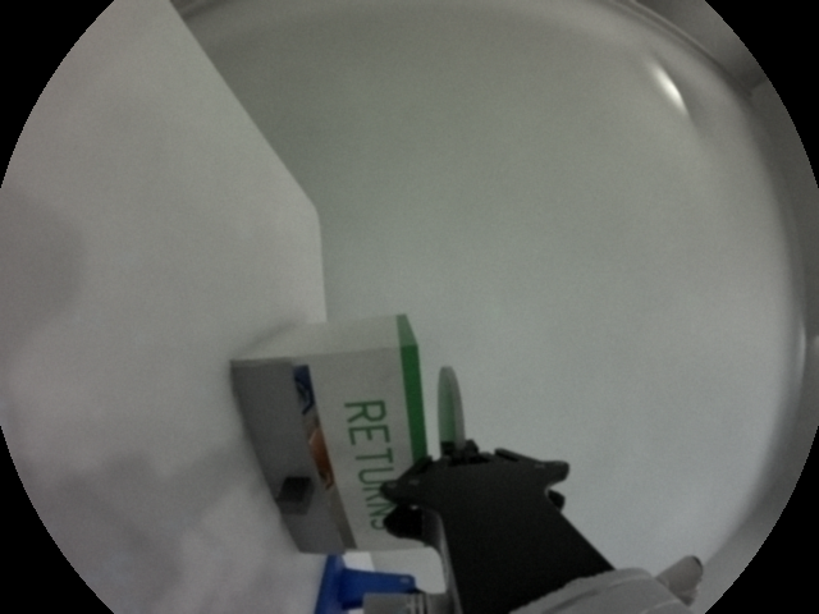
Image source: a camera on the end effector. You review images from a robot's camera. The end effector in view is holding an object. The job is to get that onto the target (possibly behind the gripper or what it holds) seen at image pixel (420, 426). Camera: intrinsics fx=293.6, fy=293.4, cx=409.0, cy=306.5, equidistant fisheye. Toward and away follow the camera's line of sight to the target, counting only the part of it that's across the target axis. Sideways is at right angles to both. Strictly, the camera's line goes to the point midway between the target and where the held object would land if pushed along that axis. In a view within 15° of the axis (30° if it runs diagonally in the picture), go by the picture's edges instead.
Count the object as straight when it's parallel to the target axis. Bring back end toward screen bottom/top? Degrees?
Toward screen top, 4°
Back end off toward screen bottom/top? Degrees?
Toward screen bottom, 4°
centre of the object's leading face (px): [445, 431]
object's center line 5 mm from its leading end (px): [451, 431]
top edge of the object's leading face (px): [440, 367]
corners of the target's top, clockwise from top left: [406, 313], [418, 344], [436, 546], [421, 463]
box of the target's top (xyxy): [406, 313, 436, 546]
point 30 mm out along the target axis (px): [456, 421]
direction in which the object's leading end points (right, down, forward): [-1.00, 0.04, -0.02]
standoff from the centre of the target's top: 18 mm
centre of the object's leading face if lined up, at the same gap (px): [441, 423]
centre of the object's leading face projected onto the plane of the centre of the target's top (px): [422, 434]
